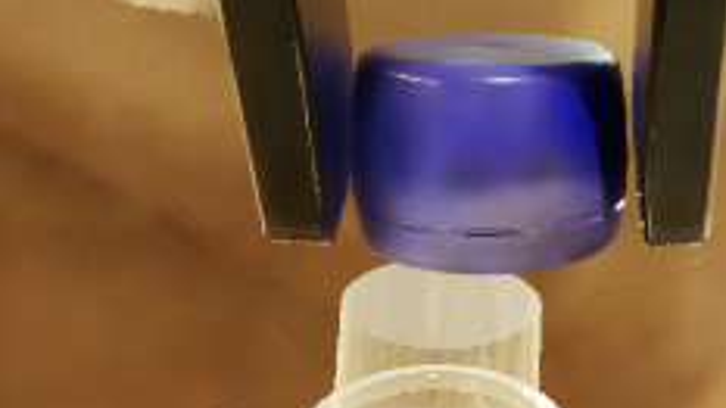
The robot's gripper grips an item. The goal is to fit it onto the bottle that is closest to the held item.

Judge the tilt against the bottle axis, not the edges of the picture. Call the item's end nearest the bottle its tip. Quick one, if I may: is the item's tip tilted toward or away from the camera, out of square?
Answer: Toward
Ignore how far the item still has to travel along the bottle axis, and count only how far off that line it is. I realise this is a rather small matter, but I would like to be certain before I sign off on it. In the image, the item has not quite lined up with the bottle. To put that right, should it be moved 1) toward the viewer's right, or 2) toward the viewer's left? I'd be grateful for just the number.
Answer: 2
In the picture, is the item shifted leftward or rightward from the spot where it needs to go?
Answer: It's shifted rightward.
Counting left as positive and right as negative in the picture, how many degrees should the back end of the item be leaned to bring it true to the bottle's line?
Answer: -3.6°
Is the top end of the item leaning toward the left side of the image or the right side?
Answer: Left side
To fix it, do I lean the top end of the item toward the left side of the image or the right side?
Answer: Right side
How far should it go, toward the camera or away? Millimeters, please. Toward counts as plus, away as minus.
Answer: +1.2 mm
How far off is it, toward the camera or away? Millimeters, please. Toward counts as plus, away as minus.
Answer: -1.2 mm
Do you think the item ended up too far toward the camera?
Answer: No
